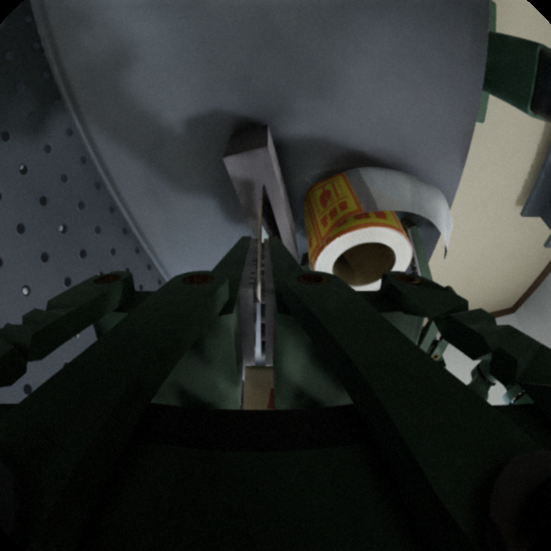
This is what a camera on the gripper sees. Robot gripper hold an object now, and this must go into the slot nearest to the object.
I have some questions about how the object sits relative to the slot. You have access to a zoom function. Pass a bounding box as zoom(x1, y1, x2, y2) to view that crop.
zoom(230, 170, 350, 290)
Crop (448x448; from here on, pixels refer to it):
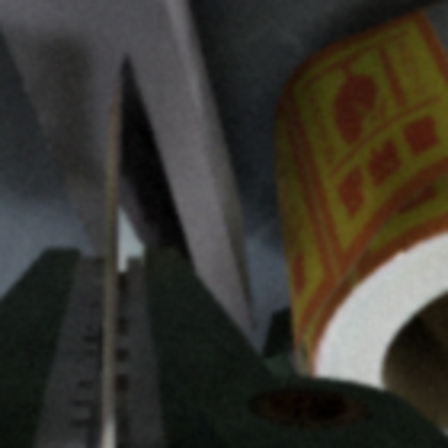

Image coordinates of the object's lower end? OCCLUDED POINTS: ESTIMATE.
[142, 201]

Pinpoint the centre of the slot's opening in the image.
[144, 198]

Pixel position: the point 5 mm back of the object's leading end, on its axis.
[142, 225]

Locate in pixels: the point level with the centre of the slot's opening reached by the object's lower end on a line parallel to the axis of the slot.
[142, 190]

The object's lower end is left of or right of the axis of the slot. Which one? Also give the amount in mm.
0 mm

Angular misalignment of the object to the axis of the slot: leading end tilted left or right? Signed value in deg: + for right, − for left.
0

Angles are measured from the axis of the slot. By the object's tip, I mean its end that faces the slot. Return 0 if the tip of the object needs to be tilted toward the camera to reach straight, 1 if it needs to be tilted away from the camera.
1

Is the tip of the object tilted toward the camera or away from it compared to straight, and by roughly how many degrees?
Toward the camera, 6°
